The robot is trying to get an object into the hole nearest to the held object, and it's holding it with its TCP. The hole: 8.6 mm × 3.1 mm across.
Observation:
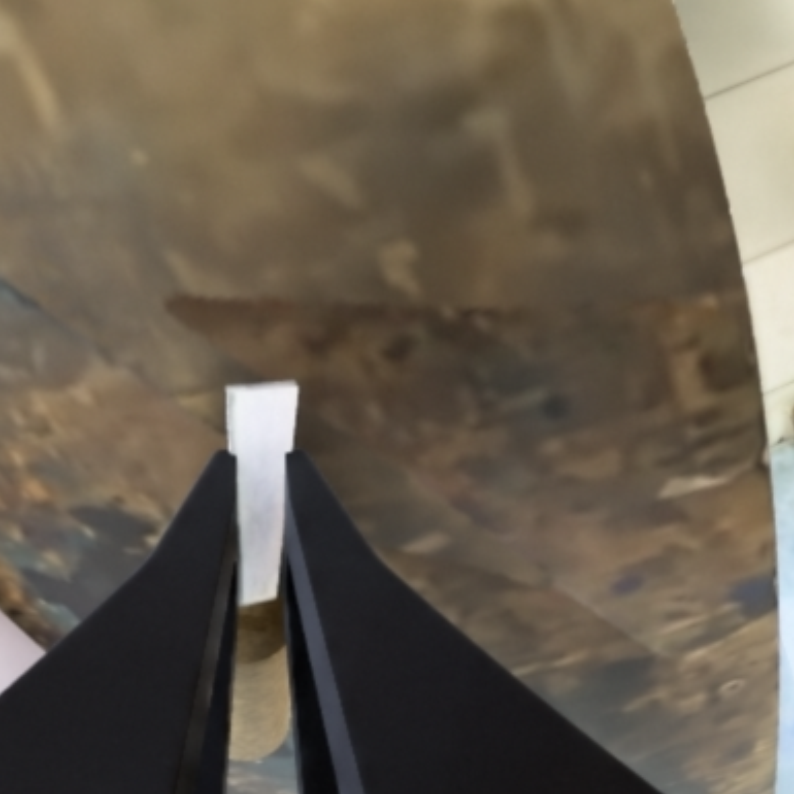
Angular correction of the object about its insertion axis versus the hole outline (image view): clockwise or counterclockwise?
clockwise

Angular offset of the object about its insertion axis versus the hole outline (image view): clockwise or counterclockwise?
counterclockwise

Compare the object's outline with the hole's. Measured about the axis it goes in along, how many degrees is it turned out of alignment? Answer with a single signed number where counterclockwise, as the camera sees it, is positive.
+17 degrees

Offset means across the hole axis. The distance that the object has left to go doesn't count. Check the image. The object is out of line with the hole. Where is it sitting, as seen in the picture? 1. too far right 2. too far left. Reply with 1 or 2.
1

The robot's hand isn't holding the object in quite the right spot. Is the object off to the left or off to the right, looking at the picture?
It's off to the right.

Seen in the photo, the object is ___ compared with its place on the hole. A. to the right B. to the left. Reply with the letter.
A

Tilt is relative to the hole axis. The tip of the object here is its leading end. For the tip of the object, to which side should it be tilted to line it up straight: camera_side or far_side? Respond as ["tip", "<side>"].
["tip", "far_side"]

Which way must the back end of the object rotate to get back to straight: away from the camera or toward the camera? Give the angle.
Toward the camera, 12°

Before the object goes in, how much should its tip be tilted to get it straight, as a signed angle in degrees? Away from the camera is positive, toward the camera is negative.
+12°

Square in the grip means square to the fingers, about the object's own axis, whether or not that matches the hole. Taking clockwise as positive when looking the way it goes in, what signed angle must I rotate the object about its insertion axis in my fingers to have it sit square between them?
8°

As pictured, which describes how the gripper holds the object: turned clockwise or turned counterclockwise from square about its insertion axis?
It's held turned counterclockwise from square.

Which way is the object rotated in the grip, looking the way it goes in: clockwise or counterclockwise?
counterclockwise
